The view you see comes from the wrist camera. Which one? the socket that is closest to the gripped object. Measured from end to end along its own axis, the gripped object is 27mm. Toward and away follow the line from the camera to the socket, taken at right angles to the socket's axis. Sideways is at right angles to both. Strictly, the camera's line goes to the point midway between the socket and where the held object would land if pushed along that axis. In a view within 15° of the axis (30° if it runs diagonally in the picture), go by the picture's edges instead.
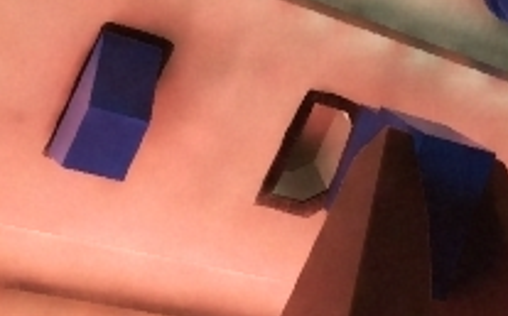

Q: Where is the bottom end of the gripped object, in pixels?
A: (365, 161)
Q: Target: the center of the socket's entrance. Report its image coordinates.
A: (318, 155)
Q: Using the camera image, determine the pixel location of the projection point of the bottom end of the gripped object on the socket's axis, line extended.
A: (339, 198)
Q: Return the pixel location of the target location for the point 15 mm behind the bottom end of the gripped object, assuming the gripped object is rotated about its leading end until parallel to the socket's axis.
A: (393, 208)
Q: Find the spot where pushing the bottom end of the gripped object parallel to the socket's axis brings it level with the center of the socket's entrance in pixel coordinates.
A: (342, 122)
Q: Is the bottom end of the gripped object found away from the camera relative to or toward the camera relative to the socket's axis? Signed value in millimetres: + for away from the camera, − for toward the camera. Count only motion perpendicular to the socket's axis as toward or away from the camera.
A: -3.5
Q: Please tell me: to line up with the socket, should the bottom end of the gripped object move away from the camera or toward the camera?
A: away
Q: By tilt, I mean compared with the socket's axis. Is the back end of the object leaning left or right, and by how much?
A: Right, 9°
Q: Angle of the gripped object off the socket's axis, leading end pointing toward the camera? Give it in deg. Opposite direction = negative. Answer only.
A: -7
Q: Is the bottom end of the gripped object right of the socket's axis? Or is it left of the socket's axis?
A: right
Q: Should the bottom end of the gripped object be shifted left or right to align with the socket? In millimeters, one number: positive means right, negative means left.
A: -6.5
